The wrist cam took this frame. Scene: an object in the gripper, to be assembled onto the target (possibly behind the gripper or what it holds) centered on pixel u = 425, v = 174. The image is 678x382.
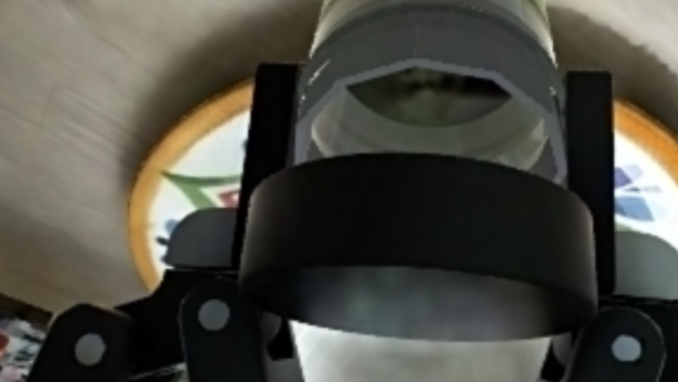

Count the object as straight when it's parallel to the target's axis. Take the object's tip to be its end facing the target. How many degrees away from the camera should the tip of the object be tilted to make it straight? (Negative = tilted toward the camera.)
20°

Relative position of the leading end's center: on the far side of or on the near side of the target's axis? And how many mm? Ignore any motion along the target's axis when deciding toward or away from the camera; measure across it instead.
1 mm to the far side

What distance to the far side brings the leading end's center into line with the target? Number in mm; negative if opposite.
-1

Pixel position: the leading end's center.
(417, 224)

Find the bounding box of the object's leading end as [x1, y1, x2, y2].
[251, 148, 591, 270]

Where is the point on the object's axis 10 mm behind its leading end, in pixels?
(413, 288)

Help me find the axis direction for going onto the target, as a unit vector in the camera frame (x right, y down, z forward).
[0.10, -0.74, 0.66]

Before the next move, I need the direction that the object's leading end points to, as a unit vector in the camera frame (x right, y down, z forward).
[0.09, -0.92, 0.37]

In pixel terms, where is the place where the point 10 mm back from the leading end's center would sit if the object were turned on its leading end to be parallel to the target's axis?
(413, 278)

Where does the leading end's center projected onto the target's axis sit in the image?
(422, 222)

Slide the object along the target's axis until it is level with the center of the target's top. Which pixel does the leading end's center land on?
(420, 176)
